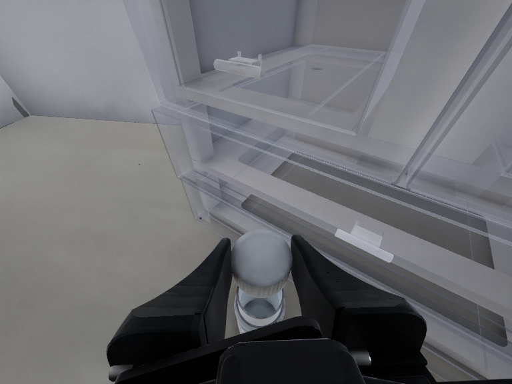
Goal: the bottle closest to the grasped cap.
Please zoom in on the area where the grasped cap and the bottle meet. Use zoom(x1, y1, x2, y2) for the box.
zoom(180, 220, 330, 370)
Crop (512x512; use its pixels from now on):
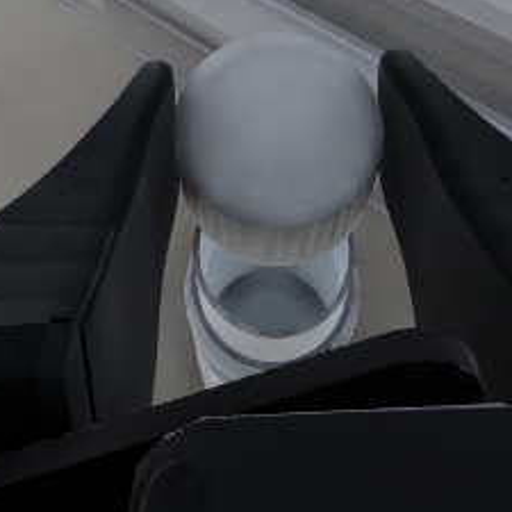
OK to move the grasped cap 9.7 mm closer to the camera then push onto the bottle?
Yes. It's already straight, so go ahead.
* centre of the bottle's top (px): (274, 245)
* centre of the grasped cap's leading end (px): (276, 164)
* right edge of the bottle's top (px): (356, 251)
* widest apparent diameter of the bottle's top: 173 px
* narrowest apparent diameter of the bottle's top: 162 px
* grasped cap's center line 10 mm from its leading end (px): (277, 139)
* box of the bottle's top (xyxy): [192, 166, 355, 339]
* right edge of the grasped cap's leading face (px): (372, 171)
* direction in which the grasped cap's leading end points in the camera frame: [0.00, 0.71, 0.70]
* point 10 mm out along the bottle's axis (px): (275, 224)
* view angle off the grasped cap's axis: 24 degrees
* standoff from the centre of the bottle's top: 12.6 mm
